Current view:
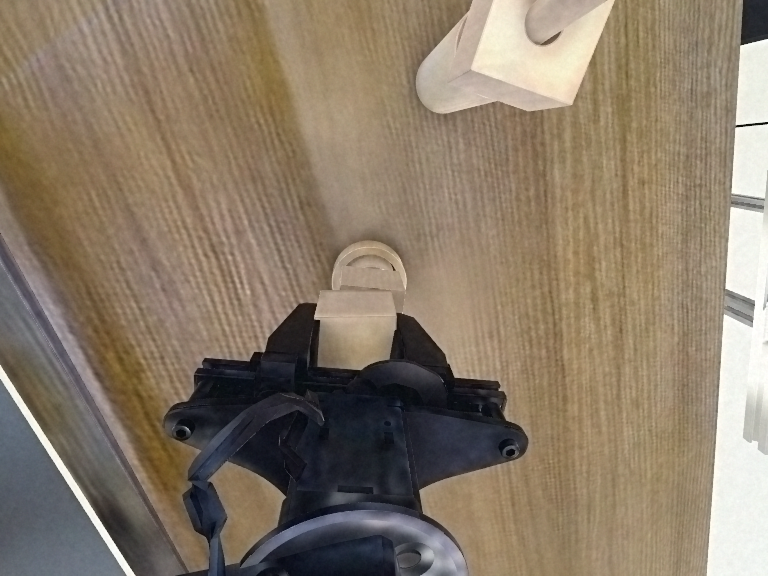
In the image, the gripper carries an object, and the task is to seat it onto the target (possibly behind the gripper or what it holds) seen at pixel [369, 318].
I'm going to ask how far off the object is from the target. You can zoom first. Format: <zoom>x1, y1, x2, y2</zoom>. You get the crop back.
<zoom>310, 250, 460, 400</zoom>
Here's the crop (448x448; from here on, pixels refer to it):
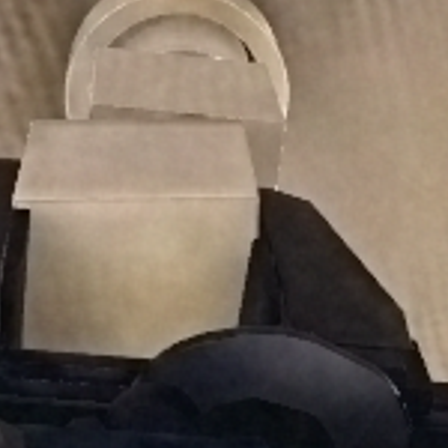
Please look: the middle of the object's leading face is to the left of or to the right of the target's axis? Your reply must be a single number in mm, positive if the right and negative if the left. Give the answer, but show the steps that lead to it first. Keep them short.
Leading end at x=138, y=209, target at x=178, y=203
Gap along the axis ≈ 2.3 mm
Pushed straight on, it lands at x=138, y=203
Its miss has a component of 39.7 px to the left
Scale that way ≈ 6.58 px/mm
Offset = 39.7 / 6.58 = 6.0 mm
Answer: -6.0
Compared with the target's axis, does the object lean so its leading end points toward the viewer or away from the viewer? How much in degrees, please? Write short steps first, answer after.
If it were straight, the object would be seen about 24° from end-on
It's seen about 24° from end-on
Its tail end leans 24 - 24 = 0°
Answer: 0°
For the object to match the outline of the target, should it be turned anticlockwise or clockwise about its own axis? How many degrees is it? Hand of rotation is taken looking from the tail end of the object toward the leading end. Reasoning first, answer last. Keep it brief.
Across its leading end, its midline runs from x=35, y=210 to x=241, y=208
Matched to the target, that would run from x=35, y=200 to x=240, y=218
So it's rolled about 6° anticlockwise
Answer: 6° clockwise
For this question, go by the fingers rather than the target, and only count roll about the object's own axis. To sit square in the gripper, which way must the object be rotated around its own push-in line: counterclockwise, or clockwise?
It must be rotated clockwise, by 6 degrees.
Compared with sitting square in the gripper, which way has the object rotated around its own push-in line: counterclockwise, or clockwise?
It has rotated counterclockwise, by 6 degrees.
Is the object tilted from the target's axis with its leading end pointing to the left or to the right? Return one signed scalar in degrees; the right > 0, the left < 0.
1
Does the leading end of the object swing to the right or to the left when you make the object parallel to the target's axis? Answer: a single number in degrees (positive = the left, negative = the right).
1
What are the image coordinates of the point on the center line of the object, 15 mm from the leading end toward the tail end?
x=138, y=253
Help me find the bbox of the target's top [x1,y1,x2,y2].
[72, 102, 287, 297]
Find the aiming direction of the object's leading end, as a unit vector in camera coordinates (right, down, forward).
[-0.06, -0.33, 0.94]
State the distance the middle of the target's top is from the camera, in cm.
19.2 cm
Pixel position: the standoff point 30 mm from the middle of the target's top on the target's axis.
x=186, y=297
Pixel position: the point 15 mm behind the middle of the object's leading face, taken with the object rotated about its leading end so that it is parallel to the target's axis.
x=139, y=253
